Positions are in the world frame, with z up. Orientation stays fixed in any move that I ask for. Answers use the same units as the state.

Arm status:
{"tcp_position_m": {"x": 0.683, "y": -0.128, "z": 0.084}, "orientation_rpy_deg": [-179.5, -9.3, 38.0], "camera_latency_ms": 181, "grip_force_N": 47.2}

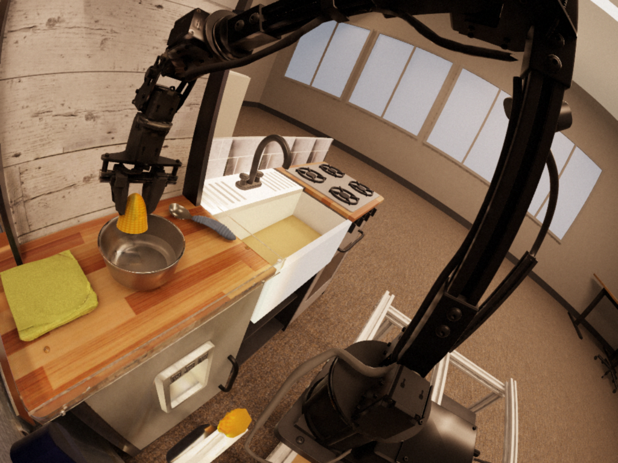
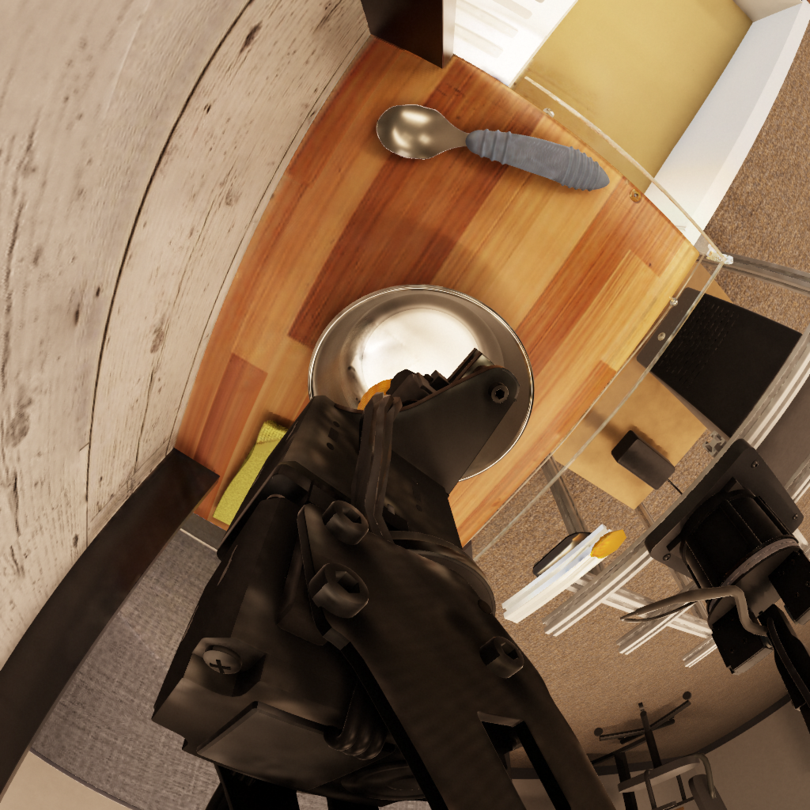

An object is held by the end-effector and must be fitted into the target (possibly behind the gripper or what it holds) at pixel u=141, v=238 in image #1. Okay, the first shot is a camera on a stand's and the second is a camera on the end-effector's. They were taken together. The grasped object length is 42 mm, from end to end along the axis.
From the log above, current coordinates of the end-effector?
{"x": 0.683, "y": -0.128, "z": 0.084}
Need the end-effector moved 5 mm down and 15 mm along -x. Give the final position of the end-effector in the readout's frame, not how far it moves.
{"x": 0.668, "y": -0.128, "z": 0.079}
